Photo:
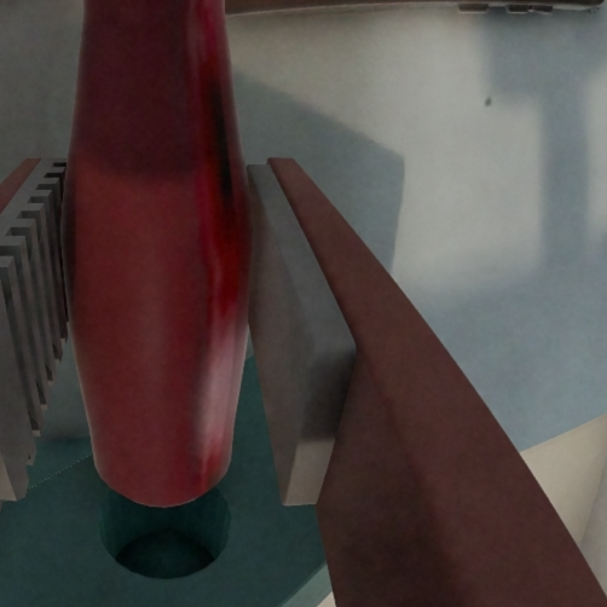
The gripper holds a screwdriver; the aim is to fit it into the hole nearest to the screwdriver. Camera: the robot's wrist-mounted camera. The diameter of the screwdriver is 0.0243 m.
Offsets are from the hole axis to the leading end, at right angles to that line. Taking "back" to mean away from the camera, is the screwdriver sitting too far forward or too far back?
too far back
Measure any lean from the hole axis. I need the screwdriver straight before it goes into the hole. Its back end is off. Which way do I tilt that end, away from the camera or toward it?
Toward the camera.
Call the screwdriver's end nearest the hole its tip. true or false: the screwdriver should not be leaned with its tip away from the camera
false
